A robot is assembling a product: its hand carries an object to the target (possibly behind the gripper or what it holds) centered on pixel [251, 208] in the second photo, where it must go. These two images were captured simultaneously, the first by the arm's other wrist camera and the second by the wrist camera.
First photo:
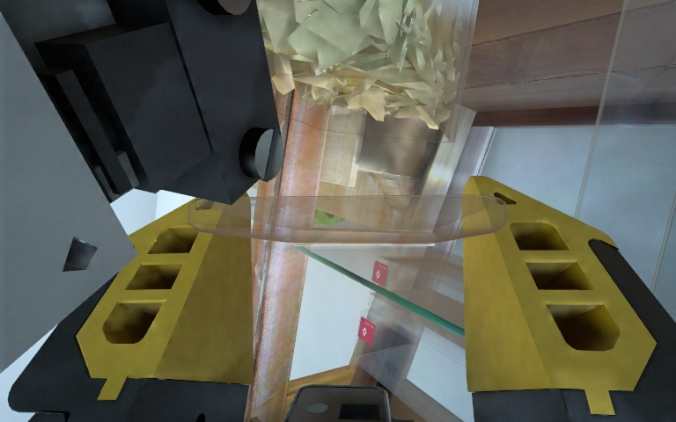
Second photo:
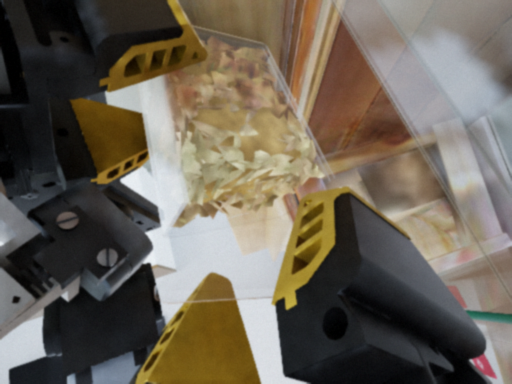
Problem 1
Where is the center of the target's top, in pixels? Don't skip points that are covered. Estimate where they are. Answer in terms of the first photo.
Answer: (345, 116)
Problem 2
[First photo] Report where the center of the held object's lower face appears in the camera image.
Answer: (353, 219)
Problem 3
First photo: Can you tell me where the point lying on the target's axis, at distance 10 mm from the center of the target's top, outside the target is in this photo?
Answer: (341, 145)
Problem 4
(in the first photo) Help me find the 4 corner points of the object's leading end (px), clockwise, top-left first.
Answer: (168, 196), (524, 193), (436, 229), (288, 229)
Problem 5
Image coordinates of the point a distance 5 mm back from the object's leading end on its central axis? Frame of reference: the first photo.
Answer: (353, 235)
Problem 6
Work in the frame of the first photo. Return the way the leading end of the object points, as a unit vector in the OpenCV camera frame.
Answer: [0.01, -0.99, 0.12]
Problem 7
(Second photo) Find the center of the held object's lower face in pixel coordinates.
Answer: (268, 261)
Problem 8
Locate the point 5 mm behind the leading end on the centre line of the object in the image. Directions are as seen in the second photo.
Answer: (272, 271)
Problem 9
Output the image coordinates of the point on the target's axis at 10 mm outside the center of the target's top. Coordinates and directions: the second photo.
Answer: (256, 224)
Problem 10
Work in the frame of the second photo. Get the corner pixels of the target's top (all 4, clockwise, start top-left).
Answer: (190, 190), (343, 176), (282, 217), (158, 240)
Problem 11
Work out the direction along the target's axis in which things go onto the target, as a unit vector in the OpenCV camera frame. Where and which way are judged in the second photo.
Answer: [-0.31, -0.89, 0.32]
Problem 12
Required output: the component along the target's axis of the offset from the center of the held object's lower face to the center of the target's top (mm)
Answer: 33 mm
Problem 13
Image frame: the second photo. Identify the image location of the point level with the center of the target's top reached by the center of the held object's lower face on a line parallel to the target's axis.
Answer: (248, 201)
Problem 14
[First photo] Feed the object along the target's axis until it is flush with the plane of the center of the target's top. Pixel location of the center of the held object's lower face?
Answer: (370, 113)
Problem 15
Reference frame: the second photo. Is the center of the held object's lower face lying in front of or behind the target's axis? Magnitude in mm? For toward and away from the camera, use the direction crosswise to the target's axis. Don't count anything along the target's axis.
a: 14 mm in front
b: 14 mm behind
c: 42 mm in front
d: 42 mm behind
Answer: a
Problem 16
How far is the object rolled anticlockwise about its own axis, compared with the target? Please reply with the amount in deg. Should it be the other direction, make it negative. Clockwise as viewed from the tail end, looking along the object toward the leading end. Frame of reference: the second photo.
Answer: -17
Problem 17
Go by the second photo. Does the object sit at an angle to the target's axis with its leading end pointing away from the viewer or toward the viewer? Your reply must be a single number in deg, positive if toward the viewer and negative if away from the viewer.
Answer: -15
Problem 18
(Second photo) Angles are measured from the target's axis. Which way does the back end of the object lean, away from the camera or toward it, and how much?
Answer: Toward the camera, 15 degrees.
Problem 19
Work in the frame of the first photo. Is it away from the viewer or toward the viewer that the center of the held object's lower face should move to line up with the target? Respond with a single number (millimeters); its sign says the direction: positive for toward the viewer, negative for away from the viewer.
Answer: -12
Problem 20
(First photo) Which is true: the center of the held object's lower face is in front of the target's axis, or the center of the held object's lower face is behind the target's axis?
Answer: In front
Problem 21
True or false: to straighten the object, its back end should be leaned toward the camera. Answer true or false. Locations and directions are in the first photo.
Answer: false
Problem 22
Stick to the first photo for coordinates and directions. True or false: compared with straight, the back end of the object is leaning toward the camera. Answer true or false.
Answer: true
